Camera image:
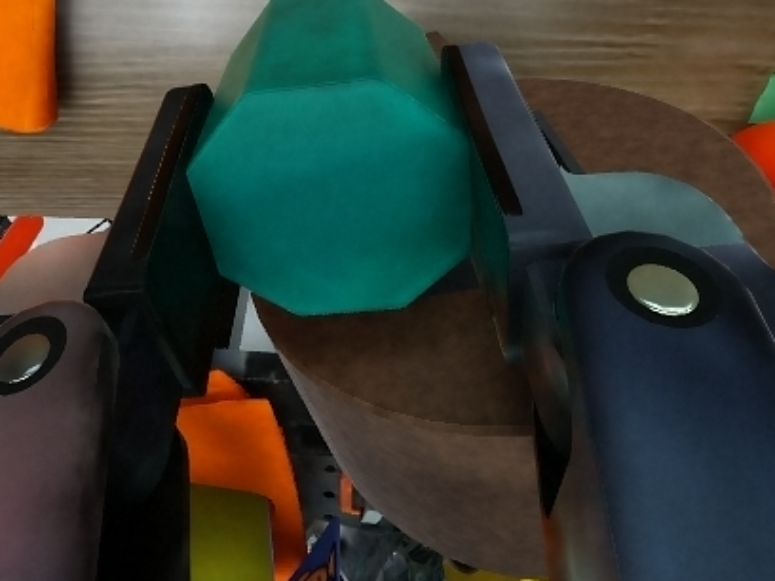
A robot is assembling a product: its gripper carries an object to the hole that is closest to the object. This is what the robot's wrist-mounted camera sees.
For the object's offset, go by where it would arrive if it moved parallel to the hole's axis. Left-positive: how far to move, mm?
-23.7 mm

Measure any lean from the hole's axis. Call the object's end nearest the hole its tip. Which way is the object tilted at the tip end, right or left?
Left

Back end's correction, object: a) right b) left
b

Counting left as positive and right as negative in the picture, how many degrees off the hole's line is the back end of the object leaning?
-10°

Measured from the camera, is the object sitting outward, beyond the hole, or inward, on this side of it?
Inward
